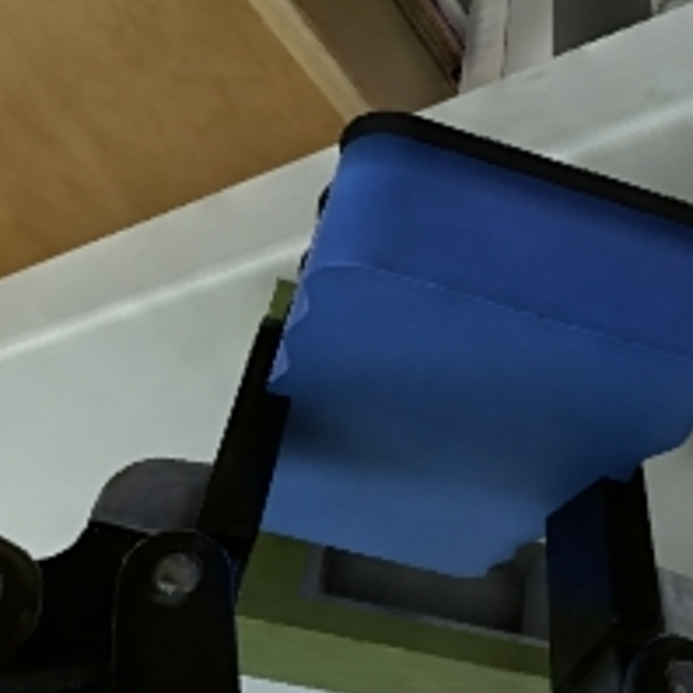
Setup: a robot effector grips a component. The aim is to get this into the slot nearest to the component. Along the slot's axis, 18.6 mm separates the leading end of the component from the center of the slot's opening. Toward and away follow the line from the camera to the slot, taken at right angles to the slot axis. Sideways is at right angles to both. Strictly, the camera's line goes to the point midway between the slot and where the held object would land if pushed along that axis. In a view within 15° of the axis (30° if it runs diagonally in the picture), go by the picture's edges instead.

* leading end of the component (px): (365, 500)
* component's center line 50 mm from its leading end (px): (428, 415)
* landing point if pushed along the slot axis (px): (346, 537)
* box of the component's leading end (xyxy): [239, 423, 478, 579]
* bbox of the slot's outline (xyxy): [313, 495, 553, 641]

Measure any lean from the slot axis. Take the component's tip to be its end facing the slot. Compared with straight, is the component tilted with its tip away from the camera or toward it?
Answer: It's tilted with its tip away from the camera.

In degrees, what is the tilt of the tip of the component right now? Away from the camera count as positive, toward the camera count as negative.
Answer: +8°
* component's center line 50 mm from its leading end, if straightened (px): (431, 370)

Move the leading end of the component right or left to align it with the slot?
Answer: right

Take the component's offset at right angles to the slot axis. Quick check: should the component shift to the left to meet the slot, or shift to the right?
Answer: It should shift to the right.
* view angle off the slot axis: 27°
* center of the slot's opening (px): (440, 567)

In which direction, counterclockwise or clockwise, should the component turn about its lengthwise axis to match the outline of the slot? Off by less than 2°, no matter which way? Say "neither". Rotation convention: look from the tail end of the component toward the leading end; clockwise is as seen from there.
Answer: neither

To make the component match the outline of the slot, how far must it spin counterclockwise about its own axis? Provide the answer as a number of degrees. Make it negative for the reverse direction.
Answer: 1
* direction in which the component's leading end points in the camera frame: [-0.29, 0.52, 0.81]
